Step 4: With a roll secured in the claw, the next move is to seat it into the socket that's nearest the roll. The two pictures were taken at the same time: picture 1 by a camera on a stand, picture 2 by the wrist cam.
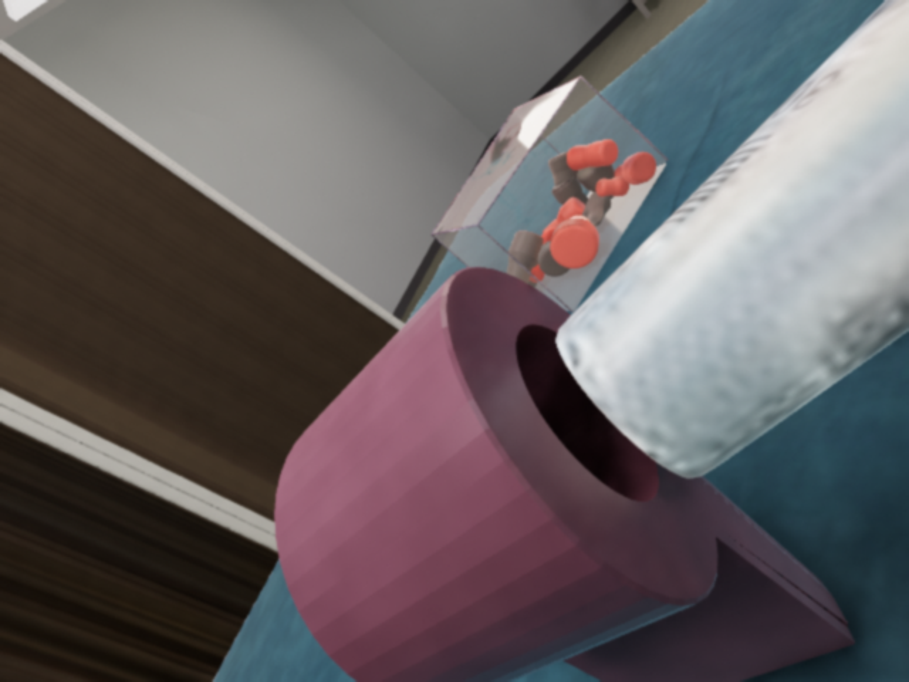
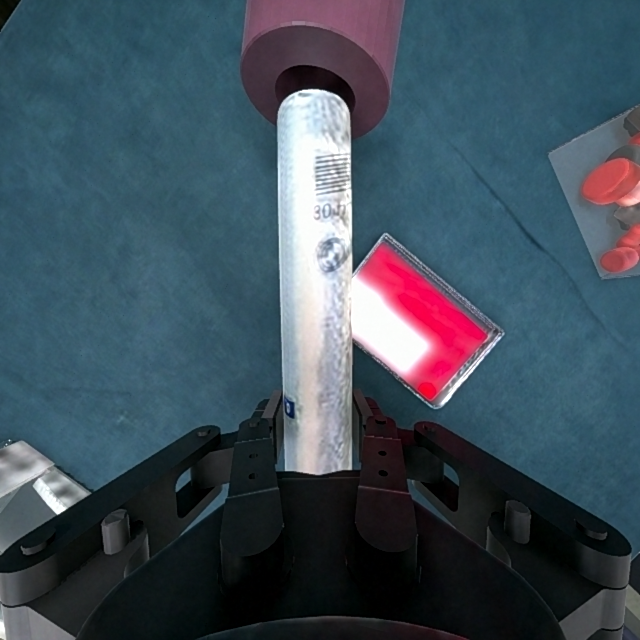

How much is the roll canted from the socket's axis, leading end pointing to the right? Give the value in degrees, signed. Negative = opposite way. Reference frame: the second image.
-9
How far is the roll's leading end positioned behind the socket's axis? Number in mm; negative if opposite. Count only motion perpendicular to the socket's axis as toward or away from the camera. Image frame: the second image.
+3.8
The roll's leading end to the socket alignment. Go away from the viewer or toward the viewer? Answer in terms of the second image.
toward
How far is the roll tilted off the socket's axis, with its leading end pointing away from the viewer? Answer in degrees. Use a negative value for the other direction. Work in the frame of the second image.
+1
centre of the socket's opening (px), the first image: [588, 403]
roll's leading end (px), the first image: [620, 402]
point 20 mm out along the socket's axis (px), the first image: [680, 336]
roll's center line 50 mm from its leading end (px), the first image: [872, 183]
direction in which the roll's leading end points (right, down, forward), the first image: [-0.64, 0.69, 0.34]
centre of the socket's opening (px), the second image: [315, 100]
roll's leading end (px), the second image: [313, 114]
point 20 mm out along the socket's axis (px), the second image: [309, 144]
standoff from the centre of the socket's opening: 4.2 mm
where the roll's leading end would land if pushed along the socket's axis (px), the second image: [314, 105]
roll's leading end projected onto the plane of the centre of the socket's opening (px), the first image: [602, 415]
